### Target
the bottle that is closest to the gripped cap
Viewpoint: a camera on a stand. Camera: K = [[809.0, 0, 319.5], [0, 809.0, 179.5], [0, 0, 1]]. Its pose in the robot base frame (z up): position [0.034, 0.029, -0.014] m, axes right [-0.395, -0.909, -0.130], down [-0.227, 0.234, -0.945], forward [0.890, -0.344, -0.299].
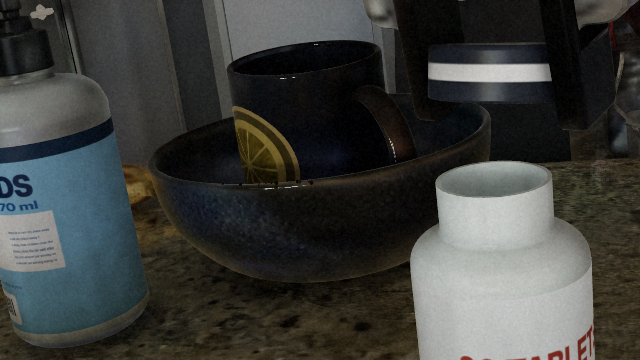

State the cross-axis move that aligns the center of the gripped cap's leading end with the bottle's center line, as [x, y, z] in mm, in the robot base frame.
[-0.2, 4.8, 0.0]
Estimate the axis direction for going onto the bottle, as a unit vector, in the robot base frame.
[0.00, 0.00, -1.00]
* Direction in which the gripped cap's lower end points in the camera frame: [0.01, 0.98, 0.18]
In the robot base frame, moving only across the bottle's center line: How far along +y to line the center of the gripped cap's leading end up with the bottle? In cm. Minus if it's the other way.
+0.5
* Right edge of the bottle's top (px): (552, 174)
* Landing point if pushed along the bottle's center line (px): (506, 174)
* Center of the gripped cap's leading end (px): (501, 97)
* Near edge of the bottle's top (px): (493, 197)
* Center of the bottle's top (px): (492, 178)
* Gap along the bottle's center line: 2.2 cm
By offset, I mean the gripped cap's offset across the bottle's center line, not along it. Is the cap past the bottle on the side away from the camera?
Yes
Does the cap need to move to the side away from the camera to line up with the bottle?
No
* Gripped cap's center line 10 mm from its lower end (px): (502, 60)
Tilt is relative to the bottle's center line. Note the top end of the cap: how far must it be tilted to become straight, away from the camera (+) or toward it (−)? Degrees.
-8.5°
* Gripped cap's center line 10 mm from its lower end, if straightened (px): (499, 61)
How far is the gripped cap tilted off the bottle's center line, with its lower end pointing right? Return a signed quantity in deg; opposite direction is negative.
-5.2
